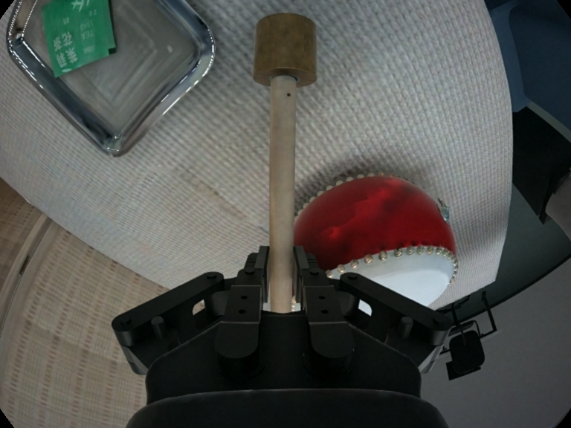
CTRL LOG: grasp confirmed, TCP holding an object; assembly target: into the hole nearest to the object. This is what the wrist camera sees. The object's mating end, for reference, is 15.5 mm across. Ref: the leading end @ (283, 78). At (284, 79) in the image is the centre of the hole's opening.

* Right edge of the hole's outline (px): (298, 79)
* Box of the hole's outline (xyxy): [271, 74, 297, 83]
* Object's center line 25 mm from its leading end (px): (282, 116)
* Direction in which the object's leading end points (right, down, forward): [0.01, -0.97, -0.23]

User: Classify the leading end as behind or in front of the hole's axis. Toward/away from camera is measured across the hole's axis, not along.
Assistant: In front

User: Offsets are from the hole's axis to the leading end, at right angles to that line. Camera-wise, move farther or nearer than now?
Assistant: Farther
